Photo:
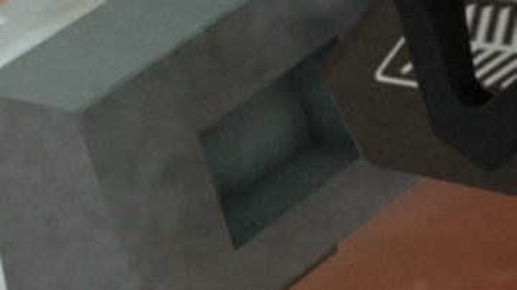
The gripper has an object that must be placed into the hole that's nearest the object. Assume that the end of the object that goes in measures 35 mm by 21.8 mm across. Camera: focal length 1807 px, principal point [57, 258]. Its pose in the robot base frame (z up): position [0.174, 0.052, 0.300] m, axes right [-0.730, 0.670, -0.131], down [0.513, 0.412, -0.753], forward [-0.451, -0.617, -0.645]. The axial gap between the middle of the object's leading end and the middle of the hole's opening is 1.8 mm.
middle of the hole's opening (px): [286, 142]
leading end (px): [379, 61]
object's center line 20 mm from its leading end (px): [459, 72]
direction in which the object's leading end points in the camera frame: [-0.62, -0.18, 0.76]
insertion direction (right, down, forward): [-0.61, -0.19, 0.77]
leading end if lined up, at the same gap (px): [293, 143]
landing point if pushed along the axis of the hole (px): [372, 60]
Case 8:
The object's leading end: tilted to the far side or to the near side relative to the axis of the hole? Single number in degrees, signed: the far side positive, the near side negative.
-1
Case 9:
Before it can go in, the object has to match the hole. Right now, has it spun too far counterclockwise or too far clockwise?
counterclockwise
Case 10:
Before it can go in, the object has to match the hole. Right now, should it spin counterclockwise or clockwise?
clockwise
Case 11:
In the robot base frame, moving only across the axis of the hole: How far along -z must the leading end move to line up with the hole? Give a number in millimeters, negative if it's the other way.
4
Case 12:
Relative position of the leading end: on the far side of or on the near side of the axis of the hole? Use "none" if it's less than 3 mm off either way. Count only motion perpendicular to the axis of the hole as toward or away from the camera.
far side
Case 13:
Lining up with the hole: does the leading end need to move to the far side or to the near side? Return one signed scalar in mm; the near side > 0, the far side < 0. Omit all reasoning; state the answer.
20
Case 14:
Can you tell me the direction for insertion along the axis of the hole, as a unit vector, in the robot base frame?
[0.00, -0.96, -0.28]
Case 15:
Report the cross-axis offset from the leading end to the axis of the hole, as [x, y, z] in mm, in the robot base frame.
[26.7, 1.0, -3.7]
